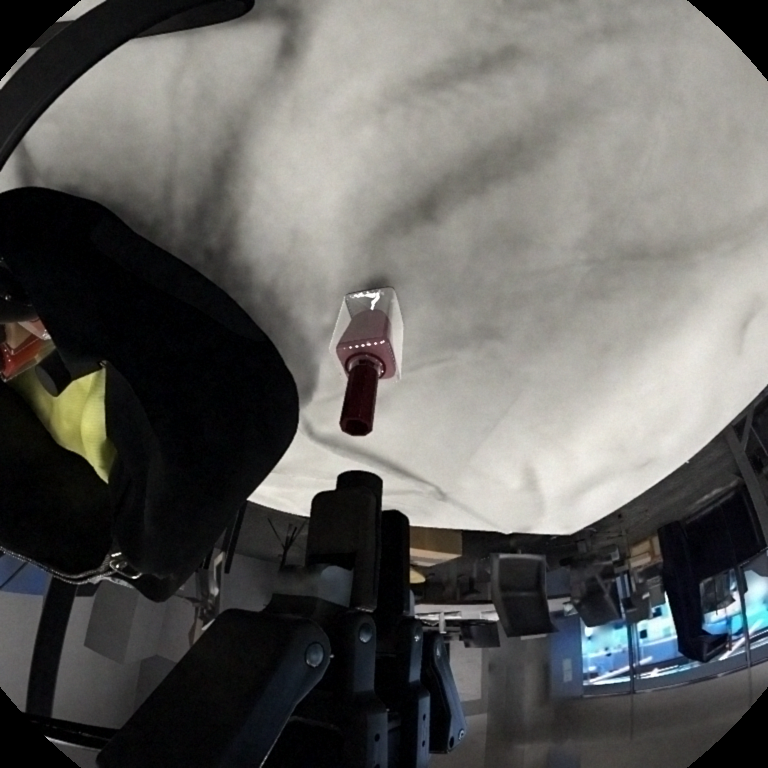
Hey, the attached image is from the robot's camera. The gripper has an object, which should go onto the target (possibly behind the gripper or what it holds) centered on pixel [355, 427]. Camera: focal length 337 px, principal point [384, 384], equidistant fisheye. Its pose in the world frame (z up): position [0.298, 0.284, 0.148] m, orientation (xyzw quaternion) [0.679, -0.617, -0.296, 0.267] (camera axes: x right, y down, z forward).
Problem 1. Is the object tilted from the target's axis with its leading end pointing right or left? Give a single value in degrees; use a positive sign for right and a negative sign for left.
-1.7

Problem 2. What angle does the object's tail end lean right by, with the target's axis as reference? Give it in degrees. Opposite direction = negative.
1.7

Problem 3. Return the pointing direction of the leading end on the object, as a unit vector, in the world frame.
[0.01, 0.03, -1.00]

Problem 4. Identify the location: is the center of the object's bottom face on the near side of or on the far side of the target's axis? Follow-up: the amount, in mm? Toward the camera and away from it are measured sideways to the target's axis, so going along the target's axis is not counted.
far side, 7.9 mm

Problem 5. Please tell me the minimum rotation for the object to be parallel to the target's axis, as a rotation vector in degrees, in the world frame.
[-2, 1, 0]

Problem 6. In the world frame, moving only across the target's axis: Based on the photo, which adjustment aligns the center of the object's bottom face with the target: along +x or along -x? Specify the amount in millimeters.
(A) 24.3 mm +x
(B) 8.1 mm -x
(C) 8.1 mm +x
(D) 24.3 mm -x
C

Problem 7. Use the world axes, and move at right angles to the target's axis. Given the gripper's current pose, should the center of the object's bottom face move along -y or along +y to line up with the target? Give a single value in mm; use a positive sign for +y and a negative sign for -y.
3.7

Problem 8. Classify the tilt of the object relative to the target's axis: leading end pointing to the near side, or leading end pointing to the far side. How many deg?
near side, 0.5 degrees
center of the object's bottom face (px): [359, 480]
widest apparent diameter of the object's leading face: 46 px
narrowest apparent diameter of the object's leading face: 20 px
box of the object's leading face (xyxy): [336, 469, 383, 489]
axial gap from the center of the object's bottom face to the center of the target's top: 17.6 mm
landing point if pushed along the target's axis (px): [365, 440]
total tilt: 1.8 degrees
